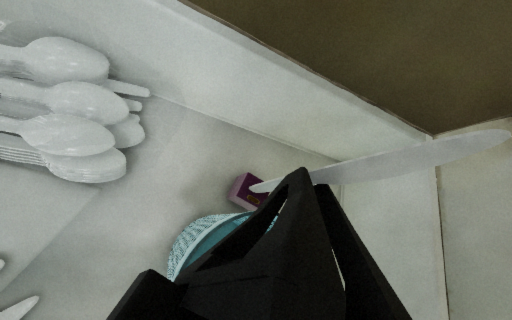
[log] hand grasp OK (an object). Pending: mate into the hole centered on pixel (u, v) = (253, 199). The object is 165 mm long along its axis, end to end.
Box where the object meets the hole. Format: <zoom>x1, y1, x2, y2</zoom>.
<zoom>230, 140, 330, 240</zoom>
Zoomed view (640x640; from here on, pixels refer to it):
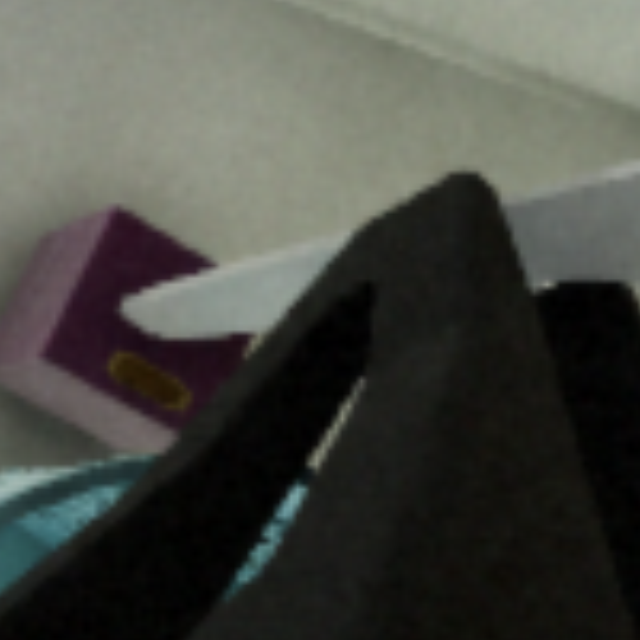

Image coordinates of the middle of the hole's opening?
(150, 381)

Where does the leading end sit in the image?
(141, 320)

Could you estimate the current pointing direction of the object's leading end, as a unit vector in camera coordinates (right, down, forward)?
[-0.40, 0.20, 0.89]

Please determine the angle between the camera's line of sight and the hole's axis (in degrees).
23°

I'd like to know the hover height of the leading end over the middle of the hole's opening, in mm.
0.6 mm

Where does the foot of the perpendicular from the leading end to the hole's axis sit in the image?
(151, 381)

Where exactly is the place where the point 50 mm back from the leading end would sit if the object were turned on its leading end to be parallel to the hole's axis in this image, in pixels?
(310, 283)

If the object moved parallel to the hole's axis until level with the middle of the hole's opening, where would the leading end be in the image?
(139, 320)

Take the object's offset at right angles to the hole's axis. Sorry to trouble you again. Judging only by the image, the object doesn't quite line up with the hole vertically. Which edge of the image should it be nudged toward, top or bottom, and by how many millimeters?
Bottom, 9.1 mm

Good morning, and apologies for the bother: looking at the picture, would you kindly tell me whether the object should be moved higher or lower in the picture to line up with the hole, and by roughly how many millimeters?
Lower, by 9.1 mm

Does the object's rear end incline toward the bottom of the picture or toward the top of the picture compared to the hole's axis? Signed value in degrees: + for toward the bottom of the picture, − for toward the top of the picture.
1

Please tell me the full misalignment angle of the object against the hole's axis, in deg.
1°
